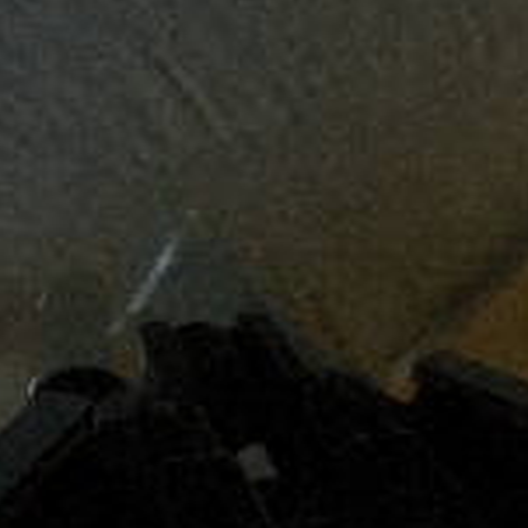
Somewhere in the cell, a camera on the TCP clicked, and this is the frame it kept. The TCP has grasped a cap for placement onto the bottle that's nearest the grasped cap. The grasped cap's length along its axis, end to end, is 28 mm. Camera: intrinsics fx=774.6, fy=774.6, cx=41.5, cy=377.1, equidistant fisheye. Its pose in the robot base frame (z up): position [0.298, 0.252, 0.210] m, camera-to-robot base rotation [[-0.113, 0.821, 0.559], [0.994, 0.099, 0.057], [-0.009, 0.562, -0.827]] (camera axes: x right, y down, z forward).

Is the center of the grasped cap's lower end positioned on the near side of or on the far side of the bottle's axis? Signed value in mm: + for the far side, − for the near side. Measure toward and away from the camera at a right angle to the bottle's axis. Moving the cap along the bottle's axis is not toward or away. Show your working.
Leading end at (194, 356), bottle at (183, 319)
Gap along the axis ≈ 12.2 mm
Pushed straight on, it lands at (187, 330)
Its miss has a component of 11.7 px to the far side
Scale that way ≈ 3.39 px/mm
Offset = 11.7 / 3.39 = 3.5 mm
Answer: 3.5
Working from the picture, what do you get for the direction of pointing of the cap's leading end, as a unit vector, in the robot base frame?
[0.00, -0.04, -1.00]
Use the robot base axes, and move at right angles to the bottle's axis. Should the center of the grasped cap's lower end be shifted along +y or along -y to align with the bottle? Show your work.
Move right ≈ -0.1 mm, along [-0.44, 0.90, 0.00]
Move to the far side ≈ -3.5 mm, along [0.90, 0.44, 0.00]
y: -0.1 × 0.9 + -3.5 × 0.44 = -1.6 mm
Answer: -y
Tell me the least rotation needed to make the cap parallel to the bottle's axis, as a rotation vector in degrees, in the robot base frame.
[2, 0, 0]
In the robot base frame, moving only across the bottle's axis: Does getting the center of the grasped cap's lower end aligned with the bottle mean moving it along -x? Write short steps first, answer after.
Move right ≈ -0.1 mm, along [-0.44, 0.90, 0.00]
Move to the far side ≈ -3.5 mm, along [0.90, 0.44, 0.00]
x: -0.1 × -0.44 + -3.5 × 0.9 = -3.1 mm
Answer: Yes
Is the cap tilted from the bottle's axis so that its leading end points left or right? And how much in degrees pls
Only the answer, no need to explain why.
Left, 2°
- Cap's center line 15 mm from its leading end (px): (207, 393)
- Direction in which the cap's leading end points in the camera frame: [-0.03, -0.56, 0.83]
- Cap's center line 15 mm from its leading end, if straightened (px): (204, 393)
